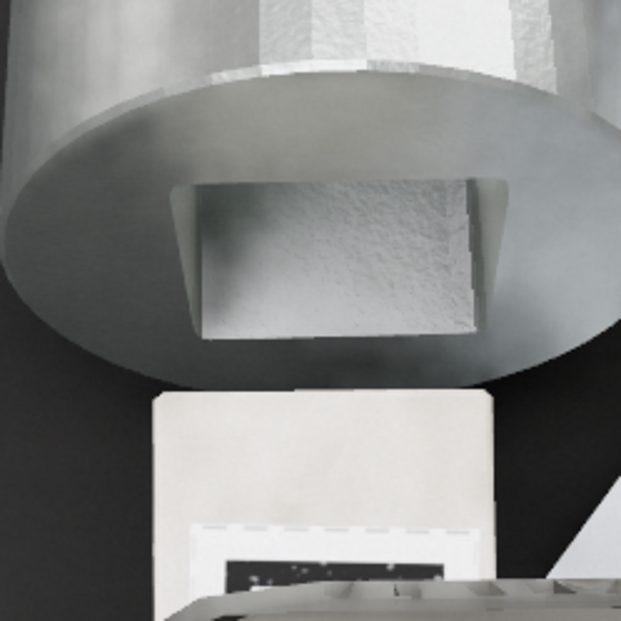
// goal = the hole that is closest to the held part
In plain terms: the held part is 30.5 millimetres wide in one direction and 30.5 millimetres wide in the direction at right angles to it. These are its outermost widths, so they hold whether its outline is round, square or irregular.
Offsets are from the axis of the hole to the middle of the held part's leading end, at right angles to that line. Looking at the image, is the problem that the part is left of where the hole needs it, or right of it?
It's left of it.
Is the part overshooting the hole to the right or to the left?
left
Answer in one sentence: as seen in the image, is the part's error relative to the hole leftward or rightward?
Its error is leftward.
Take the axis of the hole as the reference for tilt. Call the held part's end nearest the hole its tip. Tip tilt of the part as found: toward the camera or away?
As found, the tip is tilted 20° toward the camera.
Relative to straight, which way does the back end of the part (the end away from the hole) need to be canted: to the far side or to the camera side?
Camera side
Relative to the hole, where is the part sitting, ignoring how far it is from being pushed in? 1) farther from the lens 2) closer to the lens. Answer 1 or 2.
2
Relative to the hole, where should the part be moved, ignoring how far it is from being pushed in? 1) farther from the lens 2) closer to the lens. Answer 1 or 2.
1
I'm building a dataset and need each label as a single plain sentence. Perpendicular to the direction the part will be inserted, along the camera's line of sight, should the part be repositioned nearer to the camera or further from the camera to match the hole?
It should be repositioned further from the camera.
